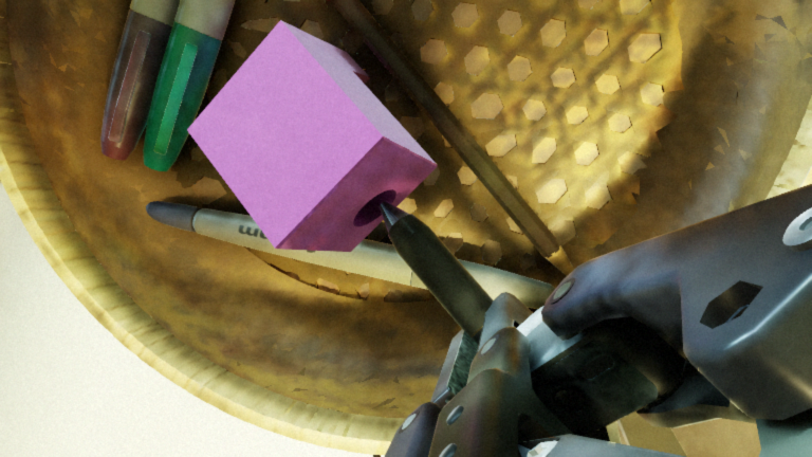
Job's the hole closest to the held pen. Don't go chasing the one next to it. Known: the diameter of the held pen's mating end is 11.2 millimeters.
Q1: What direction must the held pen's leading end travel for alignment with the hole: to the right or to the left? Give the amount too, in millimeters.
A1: left, 2.4 mm
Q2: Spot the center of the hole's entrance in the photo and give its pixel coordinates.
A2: (375, 208)
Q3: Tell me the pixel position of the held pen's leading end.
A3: (382, 203)
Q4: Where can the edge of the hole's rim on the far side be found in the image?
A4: (380, 215)
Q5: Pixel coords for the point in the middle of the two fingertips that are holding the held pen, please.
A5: (508, 340)
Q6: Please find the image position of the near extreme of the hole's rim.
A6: (368, 201)
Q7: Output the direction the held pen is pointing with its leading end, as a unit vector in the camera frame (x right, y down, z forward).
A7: [-0.62, -0.73, 0.29]
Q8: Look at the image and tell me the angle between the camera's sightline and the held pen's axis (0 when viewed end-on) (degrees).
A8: 70°
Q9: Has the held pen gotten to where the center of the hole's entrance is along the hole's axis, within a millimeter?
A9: yes
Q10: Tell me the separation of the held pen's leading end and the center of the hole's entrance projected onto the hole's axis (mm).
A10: 0.3 mm
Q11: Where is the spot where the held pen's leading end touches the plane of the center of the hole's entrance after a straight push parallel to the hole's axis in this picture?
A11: (381, 202)
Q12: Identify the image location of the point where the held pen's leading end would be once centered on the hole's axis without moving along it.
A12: (375, 209)
